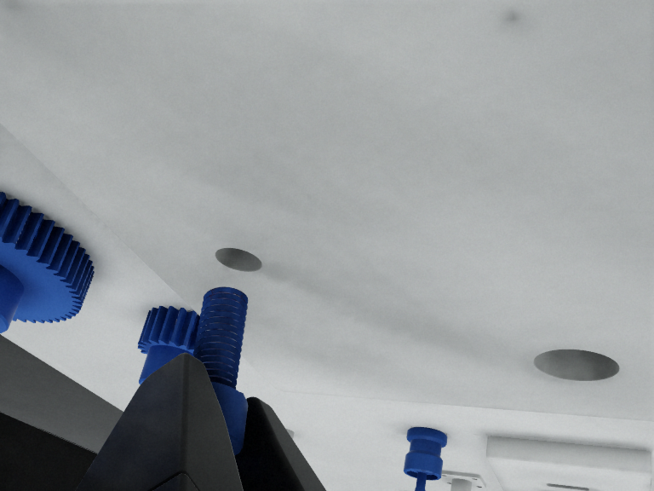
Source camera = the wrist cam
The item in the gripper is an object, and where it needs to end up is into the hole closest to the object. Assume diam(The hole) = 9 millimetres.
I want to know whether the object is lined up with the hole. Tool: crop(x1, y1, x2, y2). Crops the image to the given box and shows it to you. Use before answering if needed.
crop(140, 170, 390, 420)
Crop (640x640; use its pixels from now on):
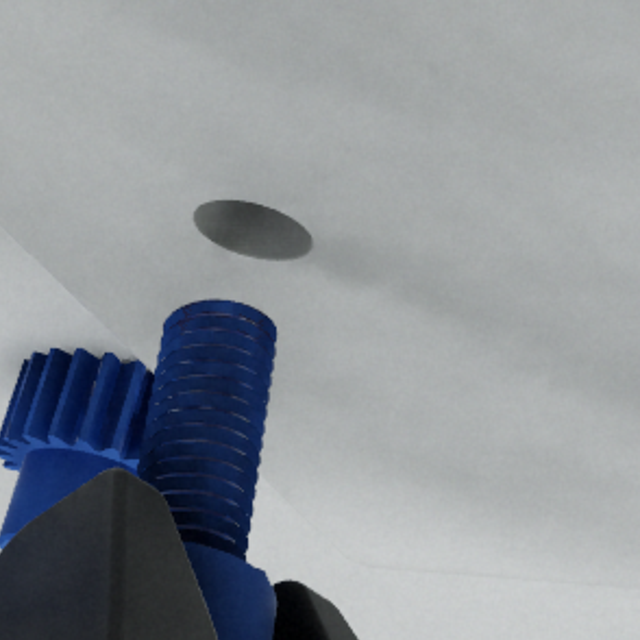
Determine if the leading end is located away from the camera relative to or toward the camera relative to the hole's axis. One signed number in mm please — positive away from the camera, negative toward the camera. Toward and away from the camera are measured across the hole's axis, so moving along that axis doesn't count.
-2.9
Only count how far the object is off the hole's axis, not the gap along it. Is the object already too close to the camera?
Yes
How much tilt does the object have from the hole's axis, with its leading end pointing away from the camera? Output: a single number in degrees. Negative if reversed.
12
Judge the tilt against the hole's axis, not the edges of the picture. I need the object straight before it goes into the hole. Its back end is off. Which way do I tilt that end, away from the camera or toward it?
Away from the camera.
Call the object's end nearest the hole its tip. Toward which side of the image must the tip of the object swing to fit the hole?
Right
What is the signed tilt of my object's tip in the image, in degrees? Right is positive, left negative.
-6°
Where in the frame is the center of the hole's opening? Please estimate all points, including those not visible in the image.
[252, 232]
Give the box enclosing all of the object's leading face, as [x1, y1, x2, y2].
[164, 297, 277, 363]
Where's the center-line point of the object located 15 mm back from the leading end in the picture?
[190, 515]
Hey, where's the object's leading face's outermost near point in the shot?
[229, 298]
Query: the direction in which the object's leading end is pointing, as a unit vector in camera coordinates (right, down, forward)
[0.05, -0.77, 0.64]
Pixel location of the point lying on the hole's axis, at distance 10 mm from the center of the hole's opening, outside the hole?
[218, 352]
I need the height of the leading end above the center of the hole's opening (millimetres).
9.6 mm
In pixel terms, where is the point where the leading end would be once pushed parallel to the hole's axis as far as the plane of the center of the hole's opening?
[254, 215]
